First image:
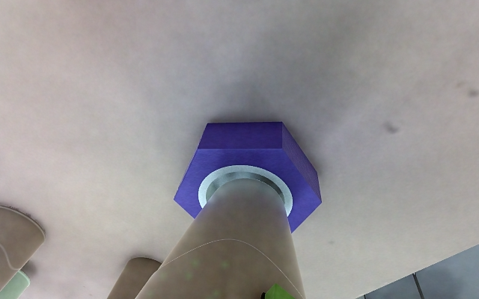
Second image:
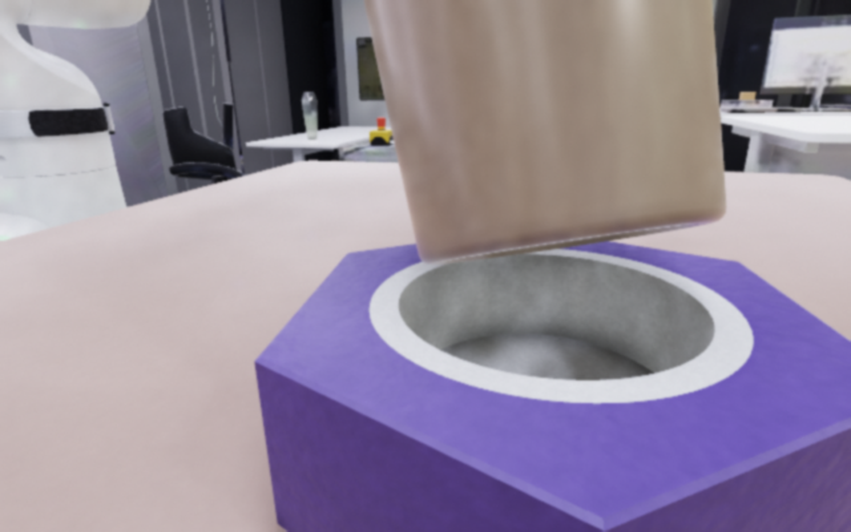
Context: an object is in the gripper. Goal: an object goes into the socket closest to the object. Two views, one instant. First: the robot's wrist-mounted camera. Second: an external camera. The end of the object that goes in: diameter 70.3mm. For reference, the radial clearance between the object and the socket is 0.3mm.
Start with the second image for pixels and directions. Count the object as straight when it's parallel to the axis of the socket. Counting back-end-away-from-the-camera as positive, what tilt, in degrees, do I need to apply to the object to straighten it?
-18 degrees
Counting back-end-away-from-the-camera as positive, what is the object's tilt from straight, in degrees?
18 degrees
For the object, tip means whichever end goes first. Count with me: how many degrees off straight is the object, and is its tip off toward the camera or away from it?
18 degrees, toward the camera.
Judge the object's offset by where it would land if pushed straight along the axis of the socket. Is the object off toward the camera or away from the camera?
away from the camera
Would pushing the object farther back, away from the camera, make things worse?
Yes
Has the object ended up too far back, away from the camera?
Yes
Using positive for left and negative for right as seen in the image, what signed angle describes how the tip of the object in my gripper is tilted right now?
-12°
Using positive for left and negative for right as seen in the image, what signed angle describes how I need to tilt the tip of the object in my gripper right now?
12°
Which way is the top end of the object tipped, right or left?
It's tipped left.
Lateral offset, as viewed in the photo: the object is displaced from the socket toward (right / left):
Right
